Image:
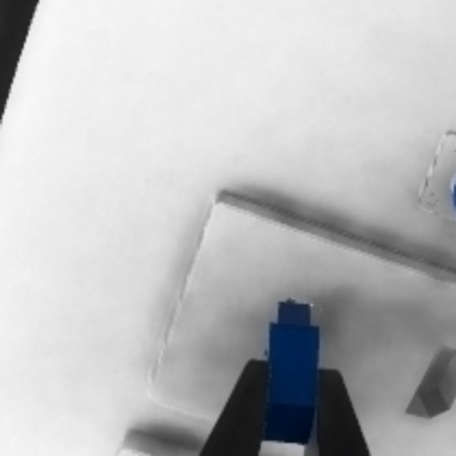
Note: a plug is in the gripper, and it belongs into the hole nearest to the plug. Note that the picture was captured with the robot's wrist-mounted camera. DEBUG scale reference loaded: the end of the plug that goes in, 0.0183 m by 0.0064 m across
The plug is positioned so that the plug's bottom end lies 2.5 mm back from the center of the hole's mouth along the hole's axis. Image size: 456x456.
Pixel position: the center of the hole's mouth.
(288, 342)

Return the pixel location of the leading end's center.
(289, 338)

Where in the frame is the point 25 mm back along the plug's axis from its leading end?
(288, 419)

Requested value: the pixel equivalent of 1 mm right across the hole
4.7

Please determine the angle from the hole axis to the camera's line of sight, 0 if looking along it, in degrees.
27 degrees

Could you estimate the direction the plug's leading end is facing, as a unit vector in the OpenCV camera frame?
[0.01, -0.34, 0.94]

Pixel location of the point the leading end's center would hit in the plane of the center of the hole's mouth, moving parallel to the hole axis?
(289, 333)

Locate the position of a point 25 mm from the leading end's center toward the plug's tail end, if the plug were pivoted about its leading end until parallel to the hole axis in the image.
(296, 401)

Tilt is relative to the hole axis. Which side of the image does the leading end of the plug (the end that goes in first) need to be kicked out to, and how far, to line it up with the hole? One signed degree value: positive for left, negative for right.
4°

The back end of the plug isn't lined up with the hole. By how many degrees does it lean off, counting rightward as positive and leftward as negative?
-4°

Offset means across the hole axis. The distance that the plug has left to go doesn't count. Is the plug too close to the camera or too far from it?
Too close

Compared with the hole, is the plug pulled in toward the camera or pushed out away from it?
Pulled in

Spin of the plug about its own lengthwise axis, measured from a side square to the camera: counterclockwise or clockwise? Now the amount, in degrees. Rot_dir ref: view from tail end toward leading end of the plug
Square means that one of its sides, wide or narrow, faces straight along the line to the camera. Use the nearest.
clockwise, 5 degrees

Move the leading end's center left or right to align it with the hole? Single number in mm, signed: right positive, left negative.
-0.4

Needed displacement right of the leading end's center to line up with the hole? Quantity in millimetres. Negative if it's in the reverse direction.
-0.4

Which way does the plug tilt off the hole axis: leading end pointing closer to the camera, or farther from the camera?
closer

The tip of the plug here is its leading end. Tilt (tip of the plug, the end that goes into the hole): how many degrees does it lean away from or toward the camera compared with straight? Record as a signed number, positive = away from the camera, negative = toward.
-9°

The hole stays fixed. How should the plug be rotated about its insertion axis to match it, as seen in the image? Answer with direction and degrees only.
clockwise 15 degrees

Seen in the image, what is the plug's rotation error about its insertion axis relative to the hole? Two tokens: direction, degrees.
anticlockwise 15
